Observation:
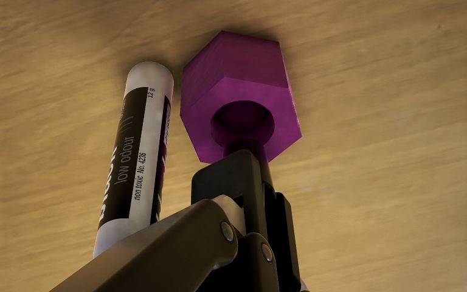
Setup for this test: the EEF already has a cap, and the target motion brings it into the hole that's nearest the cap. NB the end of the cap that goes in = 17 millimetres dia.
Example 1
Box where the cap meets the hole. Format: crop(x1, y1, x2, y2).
crop(160, 80, 290, 210)
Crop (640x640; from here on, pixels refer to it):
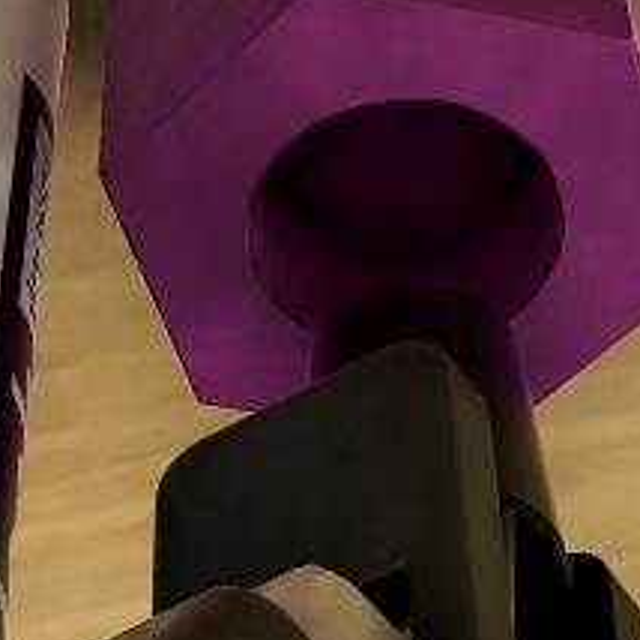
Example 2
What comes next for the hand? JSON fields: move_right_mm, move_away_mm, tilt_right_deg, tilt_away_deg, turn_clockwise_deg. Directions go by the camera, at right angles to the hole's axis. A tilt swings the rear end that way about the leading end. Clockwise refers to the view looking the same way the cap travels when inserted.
{"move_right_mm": 0.0, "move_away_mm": -7.8, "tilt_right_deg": 1, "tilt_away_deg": 0, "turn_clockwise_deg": 0}
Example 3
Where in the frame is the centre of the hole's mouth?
(405, 231)
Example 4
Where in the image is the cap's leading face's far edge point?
(422, 441)
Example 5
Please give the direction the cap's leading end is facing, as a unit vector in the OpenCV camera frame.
[-0.03, -0.64, 0.77]
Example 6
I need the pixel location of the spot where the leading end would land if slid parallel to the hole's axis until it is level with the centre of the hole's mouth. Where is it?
(412, 316)
